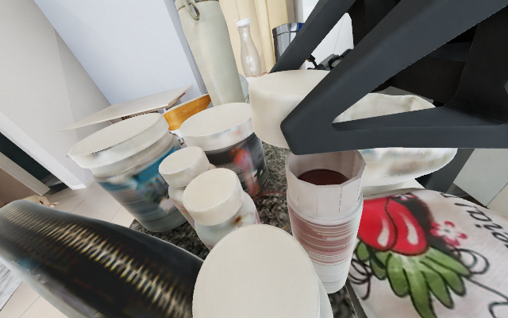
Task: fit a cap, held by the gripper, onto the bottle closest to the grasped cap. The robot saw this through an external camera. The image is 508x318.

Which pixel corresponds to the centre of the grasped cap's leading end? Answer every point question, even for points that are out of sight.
(294, 127)
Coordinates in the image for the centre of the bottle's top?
(321, 160)
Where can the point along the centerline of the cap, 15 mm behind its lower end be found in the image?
(295, 95)
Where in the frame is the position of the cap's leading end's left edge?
(254, 126)
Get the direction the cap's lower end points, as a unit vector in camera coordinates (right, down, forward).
[0.10, 0.78, 0.62]
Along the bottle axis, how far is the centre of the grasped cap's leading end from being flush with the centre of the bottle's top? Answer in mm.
12.9 mm
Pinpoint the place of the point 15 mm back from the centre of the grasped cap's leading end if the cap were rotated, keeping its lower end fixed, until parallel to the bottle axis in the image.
(291, 96)
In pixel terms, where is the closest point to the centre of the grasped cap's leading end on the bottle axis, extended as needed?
(322, 136)
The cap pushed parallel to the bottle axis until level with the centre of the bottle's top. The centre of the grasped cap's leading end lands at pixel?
(296, 148)
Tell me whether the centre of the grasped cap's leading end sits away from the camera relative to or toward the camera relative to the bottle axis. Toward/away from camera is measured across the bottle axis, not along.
Away
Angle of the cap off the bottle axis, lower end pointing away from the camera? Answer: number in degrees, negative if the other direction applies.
0
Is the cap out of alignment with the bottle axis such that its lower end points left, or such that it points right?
Left
